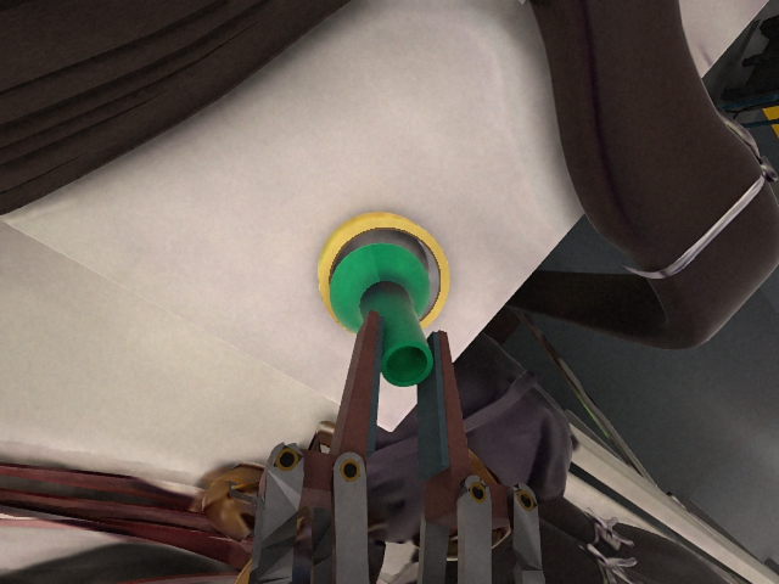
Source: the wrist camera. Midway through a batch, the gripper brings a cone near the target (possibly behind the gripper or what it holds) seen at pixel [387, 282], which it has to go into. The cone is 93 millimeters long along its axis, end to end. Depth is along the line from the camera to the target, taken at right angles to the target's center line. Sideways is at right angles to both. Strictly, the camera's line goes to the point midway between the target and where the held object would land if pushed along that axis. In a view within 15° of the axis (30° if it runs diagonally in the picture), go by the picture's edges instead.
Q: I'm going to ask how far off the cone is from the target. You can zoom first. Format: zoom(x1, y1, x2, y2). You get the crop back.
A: zoom(240, 200, 500, 460)
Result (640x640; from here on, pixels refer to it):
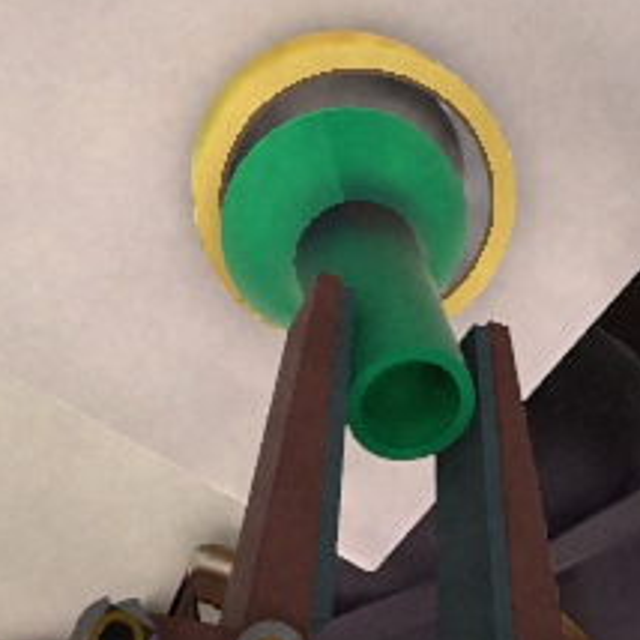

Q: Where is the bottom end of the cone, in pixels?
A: (345,228)

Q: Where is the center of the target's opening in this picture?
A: (362,204)

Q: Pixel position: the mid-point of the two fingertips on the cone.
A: (396,340)

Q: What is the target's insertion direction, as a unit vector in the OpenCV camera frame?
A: [-0.17, -0.31, 0.94]

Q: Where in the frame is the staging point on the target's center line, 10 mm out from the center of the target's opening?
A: (367,214)

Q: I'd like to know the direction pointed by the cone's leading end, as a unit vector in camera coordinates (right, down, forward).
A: [-0.15, -0.34, 0.93]

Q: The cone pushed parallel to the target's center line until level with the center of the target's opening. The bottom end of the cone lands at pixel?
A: (340,218)

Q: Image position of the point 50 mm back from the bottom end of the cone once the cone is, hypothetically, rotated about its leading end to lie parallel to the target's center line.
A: (376,297)

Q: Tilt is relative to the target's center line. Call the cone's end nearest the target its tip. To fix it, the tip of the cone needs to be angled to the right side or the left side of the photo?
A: It needs to be angled to the left side.

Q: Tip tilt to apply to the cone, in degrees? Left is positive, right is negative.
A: +2°

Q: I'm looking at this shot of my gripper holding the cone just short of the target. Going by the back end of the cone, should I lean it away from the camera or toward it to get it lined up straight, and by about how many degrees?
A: Toward the camera, 2°

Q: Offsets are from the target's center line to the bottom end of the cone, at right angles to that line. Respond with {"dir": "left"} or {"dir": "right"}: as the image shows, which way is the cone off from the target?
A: {"dir": "left"}
